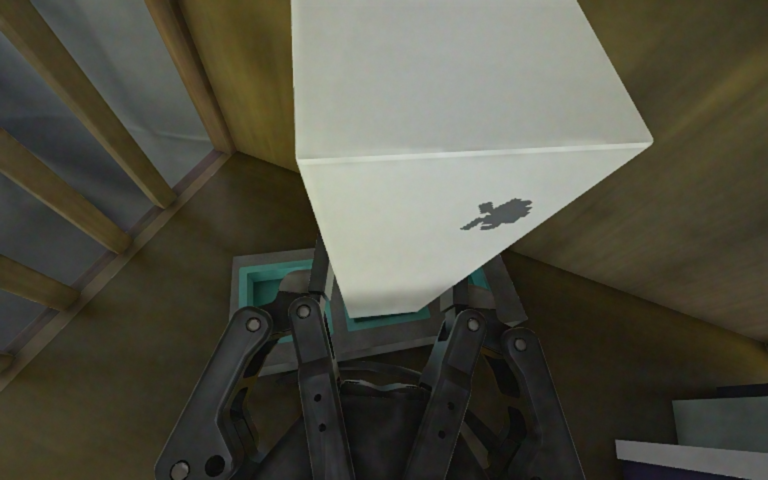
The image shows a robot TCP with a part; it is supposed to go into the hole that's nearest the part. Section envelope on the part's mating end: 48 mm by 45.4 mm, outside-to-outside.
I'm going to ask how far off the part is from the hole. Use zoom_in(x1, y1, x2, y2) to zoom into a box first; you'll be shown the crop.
zoom_in(140, 10, 590, 460)
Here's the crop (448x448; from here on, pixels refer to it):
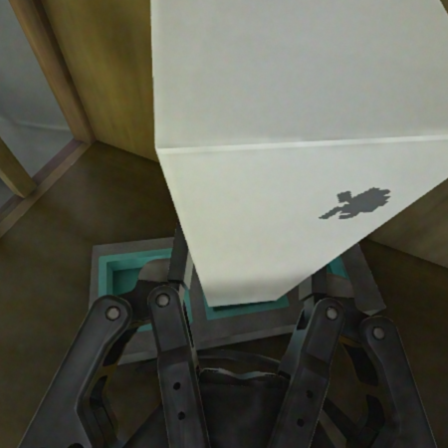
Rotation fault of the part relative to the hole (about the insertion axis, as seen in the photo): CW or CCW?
CW
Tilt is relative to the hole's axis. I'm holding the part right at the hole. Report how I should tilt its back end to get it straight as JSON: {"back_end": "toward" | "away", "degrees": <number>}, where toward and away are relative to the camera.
{"back_end": "away", "degrees": 10.3}
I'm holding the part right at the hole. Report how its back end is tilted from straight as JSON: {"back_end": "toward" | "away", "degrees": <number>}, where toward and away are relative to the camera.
{"back_end": "toward", "degrees": 10.3}
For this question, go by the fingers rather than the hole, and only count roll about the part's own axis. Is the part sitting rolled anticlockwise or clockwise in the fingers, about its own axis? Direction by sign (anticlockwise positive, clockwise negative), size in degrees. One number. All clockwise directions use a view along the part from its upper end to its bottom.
+10.5
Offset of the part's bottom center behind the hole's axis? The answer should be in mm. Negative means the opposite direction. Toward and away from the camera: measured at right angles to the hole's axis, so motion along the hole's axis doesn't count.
+0.2
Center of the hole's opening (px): [240, 274]
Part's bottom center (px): [238, 270]
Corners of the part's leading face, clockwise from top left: [202, 242], [267, 237], [276, 300], [206, 307]
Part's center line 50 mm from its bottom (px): [244, 250]
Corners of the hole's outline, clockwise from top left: [203, 250], [265, 242], [280, 300], [212, 311]
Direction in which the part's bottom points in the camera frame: [-0.07, 0.36, 0.93]
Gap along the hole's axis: 5.2 mm
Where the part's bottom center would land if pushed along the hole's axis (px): [237, 273]
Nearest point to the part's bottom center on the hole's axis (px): [241, 272]
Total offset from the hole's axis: 2.2 mm
